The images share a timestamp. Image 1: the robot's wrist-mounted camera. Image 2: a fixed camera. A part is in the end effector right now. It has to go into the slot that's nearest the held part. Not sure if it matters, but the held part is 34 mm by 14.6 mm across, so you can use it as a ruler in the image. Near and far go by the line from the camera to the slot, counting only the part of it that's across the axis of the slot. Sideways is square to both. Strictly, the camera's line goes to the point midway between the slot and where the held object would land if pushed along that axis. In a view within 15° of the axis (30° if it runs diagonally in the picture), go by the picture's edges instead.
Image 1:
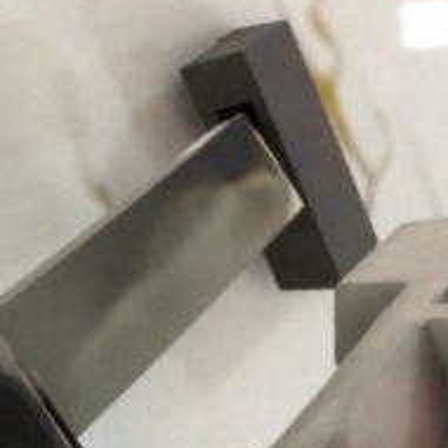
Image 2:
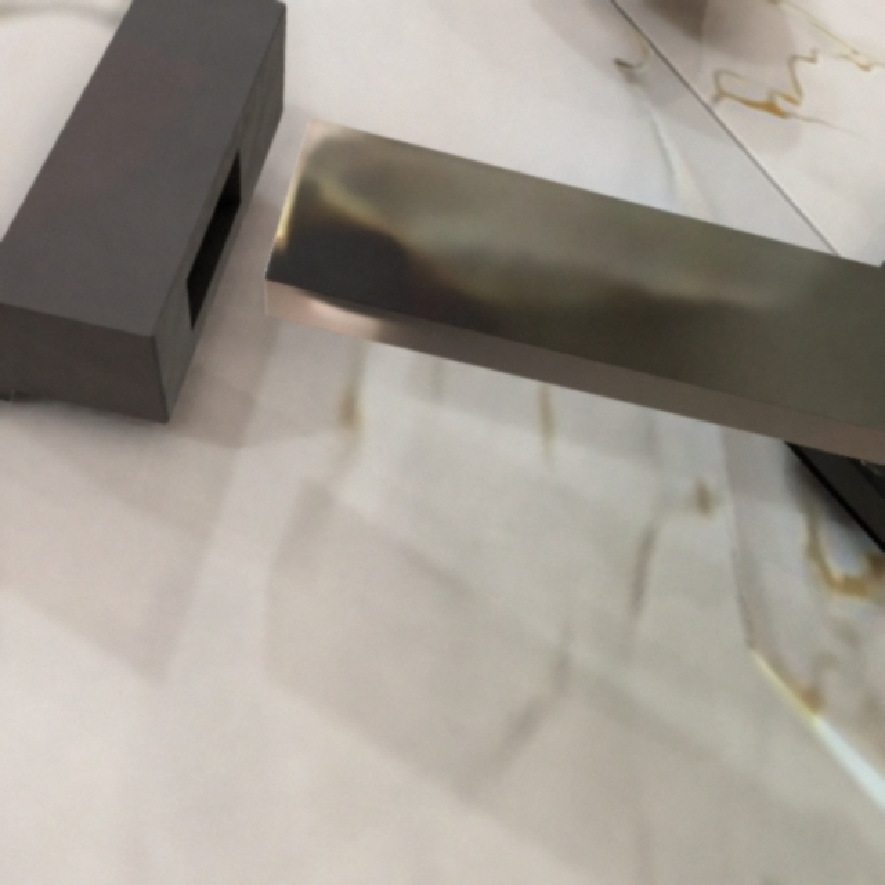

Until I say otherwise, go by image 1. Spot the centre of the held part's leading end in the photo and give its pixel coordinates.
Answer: (259, 165)
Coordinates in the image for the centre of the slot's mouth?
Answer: (253, 153)
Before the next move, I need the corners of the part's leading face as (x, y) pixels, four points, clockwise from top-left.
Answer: (214, 127), (245, 111), (304, 204), (271, 216)
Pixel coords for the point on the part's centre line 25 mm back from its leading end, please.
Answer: (213, 208)
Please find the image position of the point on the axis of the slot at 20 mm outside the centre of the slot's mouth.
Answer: (220, 182)
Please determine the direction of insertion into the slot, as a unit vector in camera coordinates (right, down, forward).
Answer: [0.57, -0.36, 0.74]
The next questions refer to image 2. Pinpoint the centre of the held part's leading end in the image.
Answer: (287, 216)
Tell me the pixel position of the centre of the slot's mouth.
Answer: (215, 238)
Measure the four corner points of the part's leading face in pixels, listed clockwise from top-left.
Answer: (309, 116), (307, 163), (264, 315), (263, 278)
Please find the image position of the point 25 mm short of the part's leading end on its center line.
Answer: (419, 250)
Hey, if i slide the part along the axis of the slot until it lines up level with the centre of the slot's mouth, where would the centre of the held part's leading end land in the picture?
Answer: (211, 198)
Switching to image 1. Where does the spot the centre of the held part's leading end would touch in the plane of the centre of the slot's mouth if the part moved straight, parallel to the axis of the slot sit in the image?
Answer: (281, 144)
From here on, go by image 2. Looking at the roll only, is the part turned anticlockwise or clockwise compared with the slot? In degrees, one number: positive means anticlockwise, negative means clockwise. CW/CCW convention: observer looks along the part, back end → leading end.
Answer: 11
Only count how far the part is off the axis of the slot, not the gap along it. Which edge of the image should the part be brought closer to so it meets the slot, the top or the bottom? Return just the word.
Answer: bottom
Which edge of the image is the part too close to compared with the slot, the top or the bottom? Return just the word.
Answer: top
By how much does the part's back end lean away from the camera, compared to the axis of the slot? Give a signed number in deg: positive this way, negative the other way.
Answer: 1
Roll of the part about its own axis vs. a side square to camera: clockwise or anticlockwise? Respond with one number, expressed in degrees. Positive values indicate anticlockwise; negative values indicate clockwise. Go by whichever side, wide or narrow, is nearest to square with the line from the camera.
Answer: -31
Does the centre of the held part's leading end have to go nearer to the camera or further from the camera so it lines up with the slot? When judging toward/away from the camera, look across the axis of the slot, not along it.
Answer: further
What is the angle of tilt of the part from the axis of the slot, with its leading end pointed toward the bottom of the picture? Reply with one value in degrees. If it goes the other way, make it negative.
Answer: 0
